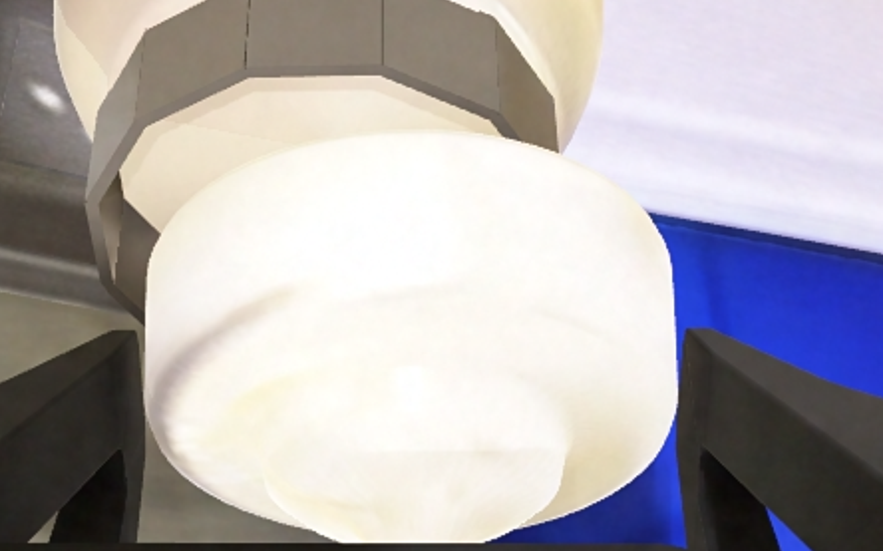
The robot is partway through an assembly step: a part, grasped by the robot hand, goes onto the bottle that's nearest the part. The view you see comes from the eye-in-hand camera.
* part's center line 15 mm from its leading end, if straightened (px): (411, 398)
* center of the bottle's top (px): (324, 242)
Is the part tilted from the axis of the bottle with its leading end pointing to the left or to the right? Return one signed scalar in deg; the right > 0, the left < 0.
-0.2
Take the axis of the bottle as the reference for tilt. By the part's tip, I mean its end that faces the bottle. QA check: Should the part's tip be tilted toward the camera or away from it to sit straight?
The tip should be tilted 11.3° away from the camera.
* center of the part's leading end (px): (409, 283)
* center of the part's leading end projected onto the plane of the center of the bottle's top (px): (408, 244)
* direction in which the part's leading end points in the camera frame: [0.01, -0.88, 0.48]
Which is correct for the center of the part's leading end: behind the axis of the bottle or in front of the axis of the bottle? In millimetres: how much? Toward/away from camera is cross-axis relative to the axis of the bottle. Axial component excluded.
0.2 mm behind
